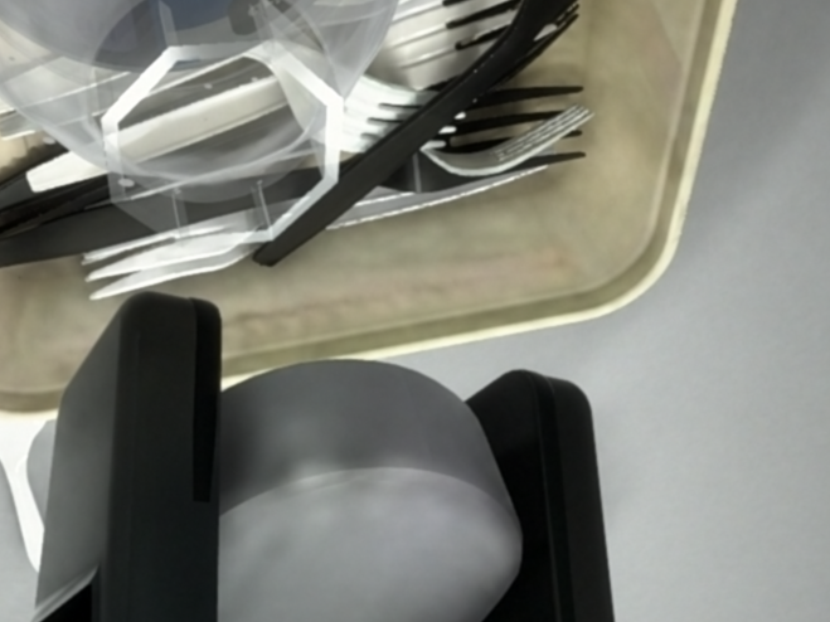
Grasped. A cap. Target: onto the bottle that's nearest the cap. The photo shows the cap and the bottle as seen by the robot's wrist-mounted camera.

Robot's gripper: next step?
Tilt the cap's rear end 3° to the far side, pivoting on its leading end. Move the cap 10.0 mm to the near side. Then push it straight on.
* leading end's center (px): (313, 484)
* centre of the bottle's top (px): (224, 152)
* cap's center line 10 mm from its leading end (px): (337, 578)
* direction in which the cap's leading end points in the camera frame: [-0.18, -0.73, 0.66]
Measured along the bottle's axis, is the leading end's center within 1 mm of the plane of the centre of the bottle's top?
no
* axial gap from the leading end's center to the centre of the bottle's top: 33.9 mm
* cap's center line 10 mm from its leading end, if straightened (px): (338, 582)
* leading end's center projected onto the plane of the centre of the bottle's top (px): (249, 230)
